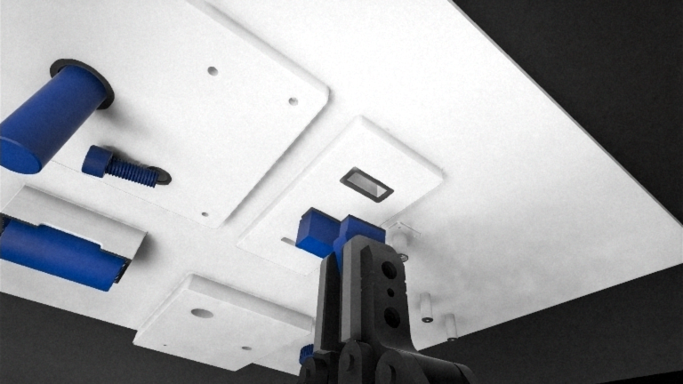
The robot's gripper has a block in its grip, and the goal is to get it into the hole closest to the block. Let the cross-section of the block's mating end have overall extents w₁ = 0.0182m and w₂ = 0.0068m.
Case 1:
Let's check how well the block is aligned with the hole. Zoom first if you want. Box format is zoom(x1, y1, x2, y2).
zoom(320, 140, 430, 250)
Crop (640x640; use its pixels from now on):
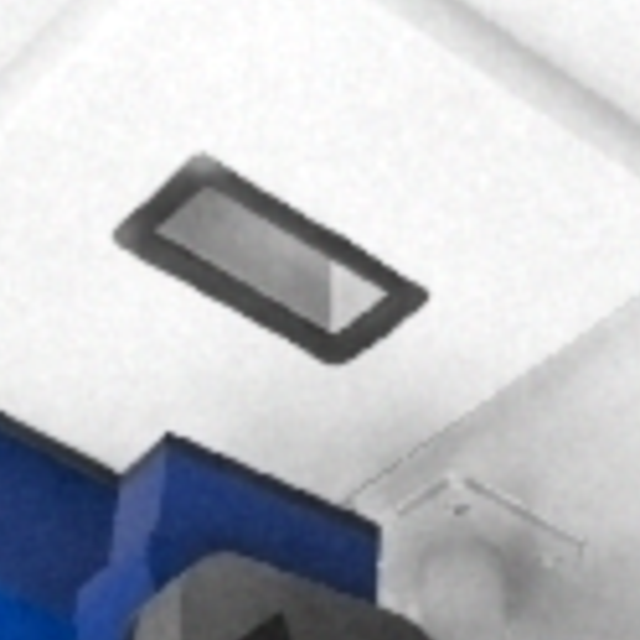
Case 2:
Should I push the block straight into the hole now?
No. Swing the block's tail end 3° to the right and 3° nearer to the camera, pivoting on its leading end. Turn it 6° clockwise, as seen from its tail end. Shift the block 1.1 mm to the right. Then push it straight in.
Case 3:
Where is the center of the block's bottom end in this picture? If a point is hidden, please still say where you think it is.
(251, 499)
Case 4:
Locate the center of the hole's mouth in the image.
(272, 266)
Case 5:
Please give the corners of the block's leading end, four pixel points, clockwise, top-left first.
(120, 474), (169, 430), (381, 524), (328, 563)
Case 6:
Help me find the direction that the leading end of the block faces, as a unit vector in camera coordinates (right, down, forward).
[0.11, -0.77, 0.63]
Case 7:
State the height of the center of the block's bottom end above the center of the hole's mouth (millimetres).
23.2 mm
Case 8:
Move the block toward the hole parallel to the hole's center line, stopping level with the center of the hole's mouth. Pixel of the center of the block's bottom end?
(259, 265)
